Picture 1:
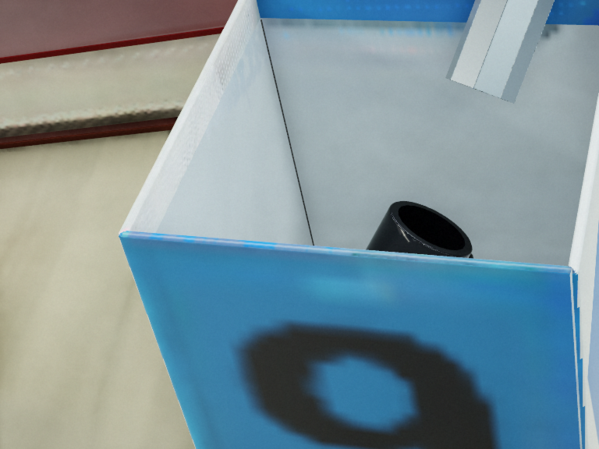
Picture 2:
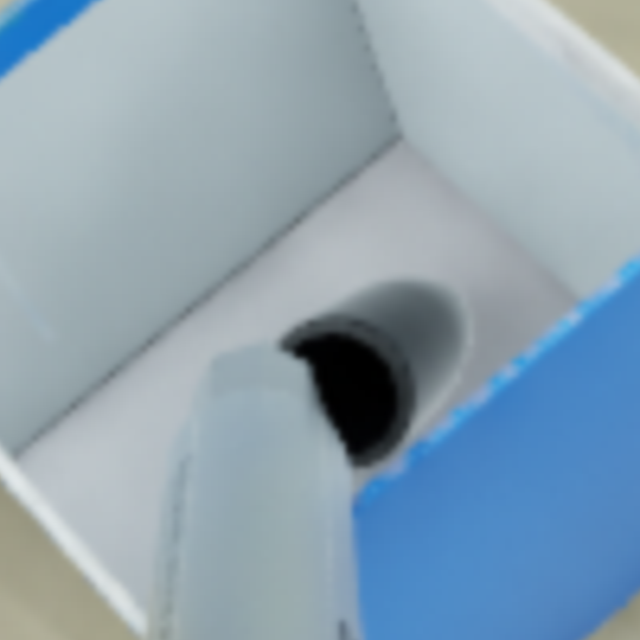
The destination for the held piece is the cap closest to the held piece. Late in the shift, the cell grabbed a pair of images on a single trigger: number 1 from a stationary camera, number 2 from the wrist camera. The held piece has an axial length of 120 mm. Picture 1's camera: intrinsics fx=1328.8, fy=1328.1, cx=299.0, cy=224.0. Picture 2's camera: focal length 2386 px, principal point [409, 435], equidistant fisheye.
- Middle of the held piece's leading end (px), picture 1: [479, 90]
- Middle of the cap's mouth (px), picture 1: [431, 227]
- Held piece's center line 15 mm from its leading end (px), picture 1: [504, 26]
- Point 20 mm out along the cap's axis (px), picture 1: [472, 157]
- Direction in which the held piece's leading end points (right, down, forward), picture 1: [-0.35, 0.93, 0.13]
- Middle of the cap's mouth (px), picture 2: [336, 395]
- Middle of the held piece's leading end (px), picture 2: [257, 404]
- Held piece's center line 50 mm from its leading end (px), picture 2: [251, 560]
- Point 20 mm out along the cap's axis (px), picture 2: [290, 430]
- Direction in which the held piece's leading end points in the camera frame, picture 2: [-0.05, -0.34, 0.94]
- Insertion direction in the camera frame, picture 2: [0.27, -0.25, 0.93]
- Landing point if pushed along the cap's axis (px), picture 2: [343, 343]
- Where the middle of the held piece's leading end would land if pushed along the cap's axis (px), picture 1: [405, 220]
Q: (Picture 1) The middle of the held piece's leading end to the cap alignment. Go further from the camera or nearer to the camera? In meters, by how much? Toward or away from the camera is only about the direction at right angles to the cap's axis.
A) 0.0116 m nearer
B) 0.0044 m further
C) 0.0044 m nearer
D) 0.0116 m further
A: B
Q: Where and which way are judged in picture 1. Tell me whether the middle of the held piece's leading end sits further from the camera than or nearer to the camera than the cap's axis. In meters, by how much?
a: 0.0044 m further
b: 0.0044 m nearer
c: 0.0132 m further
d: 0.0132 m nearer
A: b
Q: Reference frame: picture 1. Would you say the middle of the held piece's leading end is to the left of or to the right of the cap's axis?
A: Left
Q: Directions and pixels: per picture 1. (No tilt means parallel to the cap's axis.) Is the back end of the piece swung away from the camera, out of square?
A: Yes
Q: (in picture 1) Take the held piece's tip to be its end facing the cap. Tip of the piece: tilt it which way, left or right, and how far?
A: 9° to the left
